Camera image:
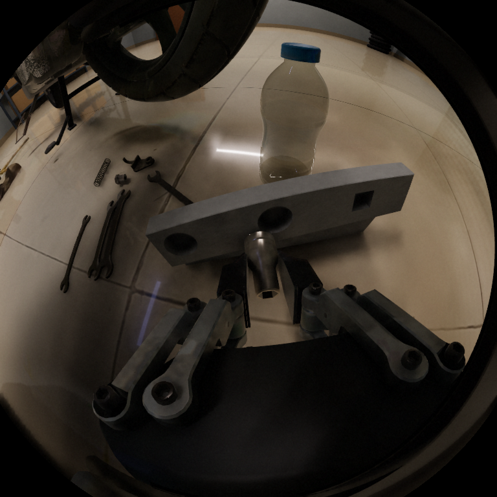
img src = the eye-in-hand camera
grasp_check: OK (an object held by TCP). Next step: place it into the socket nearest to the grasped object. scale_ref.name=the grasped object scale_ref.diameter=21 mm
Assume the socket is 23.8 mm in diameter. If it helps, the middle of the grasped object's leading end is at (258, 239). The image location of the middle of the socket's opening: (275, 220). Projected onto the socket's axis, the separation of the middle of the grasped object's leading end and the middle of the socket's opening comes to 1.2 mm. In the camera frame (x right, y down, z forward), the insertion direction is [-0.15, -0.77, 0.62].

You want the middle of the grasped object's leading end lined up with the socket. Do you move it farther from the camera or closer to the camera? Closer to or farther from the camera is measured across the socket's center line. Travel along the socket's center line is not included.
Closer

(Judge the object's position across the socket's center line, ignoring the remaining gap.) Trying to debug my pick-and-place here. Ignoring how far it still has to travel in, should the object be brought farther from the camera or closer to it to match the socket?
Closer

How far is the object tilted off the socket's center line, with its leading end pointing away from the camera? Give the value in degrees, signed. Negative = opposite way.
-1

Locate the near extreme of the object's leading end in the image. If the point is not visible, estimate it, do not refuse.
(255, 230)

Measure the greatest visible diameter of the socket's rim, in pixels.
36 px

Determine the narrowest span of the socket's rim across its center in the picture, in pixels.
26 px

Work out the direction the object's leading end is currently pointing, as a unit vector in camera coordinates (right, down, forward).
[-0.10, -0.79, 0.60]

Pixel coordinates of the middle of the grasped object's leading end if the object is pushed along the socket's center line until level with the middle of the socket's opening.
(258, 238)

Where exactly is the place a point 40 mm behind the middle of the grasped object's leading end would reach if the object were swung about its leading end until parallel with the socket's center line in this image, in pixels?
(271, 290)
